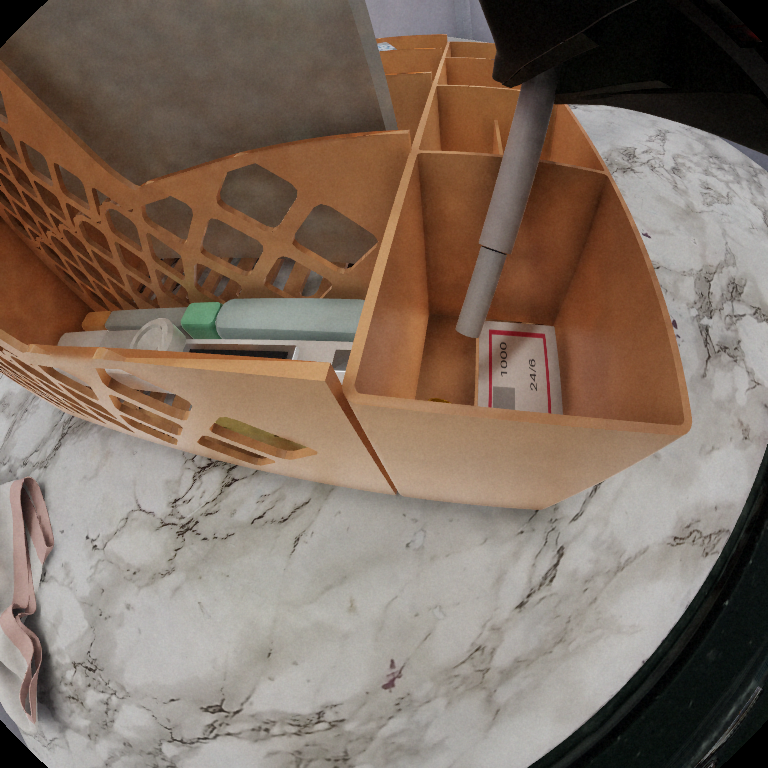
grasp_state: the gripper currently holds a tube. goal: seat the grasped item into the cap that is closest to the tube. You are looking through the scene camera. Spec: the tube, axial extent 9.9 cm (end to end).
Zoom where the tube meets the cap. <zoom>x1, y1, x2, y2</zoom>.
<zoom>380, 230, 610, 460</zoom>
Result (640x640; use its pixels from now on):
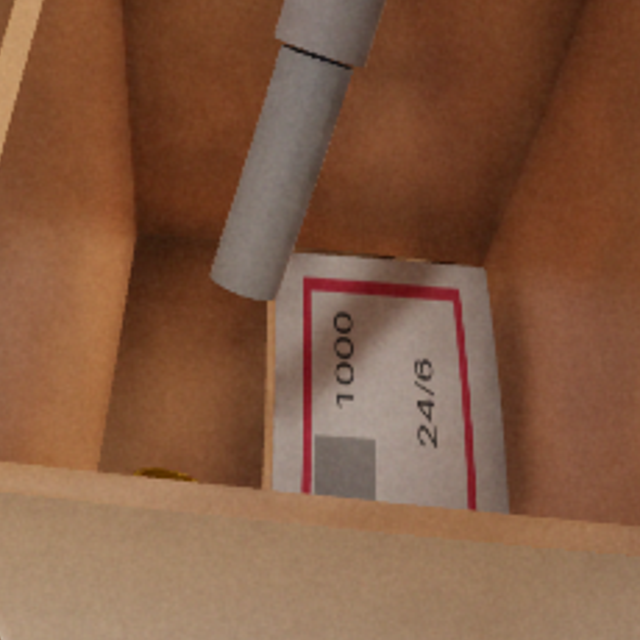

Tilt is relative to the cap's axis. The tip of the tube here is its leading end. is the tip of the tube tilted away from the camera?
yes

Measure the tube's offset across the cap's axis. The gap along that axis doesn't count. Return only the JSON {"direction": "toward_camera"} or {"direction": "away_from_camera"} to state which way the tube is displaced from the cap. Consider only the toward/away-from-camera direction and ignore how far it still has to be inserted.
{"direction": "toward_camera"}

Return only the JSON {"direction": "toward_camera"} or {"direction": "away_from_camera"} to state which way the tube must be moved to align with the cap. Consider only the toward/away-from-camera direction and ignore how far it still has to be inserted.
{"direction": "away_from_camera"}

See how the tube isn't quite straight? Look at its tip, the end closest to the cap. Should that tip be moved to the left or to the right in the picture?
Right

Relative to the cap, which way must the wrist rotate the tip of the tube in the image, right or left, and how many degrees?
Right, 2 degrees
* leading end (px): (243, 284)
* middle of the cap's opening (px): (173, 485)
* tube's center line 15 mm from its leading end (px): (287, 152)
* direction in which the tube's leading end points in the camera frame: [-0.22, 0.84, 0.49]
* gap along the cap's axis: 25 mm
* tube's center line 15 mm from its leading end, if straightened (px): (282, 149)
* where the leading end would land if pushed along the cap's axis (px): (177, 497)
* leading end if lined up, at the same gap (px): (237, 278)
